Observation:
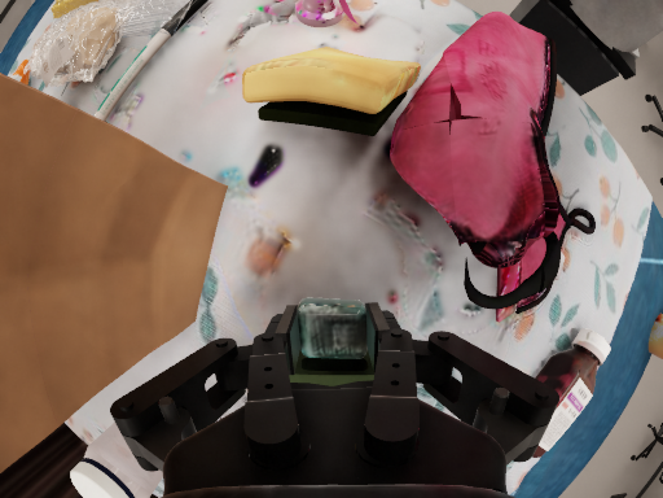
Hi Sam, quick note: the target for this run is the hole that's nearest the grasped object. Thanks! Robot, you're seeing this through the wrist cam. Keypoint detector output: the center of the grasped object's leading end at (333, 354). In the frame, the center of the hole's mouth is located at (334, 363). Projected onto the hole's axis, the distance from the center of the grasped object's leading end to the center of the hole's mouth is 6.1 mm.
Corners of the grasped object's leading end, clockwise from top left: (305, 347), (362, 349), (364, 360), (303, 359)
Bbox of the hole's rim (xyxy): [300, 357, 368, 371]
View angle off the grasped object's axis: 60.4°
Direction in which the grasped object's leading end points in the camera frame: [-0.02, 0.99, 0.15]
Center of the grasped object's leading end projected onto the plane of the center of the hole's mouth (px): (333, 363)

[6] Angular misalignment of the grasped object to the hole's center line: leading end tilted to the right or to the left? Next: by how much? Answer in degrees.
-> Left, 0.4°

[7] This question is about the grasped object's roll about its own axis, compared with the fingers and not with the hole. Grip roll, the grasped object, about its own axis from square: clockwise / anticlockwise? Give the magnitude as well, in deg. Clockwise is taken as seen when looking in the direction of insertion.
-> Clockwise, 1.4°

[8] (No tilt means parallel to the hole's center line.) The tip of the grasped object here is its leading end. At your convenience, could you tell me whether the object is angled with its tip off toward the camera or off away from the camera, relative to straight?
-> Away

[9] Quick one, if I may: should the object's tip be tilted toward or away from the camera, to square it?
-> Toward

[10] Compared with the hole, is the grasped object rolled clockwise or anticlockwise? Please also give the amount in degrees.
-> Clockwise, 2.0°
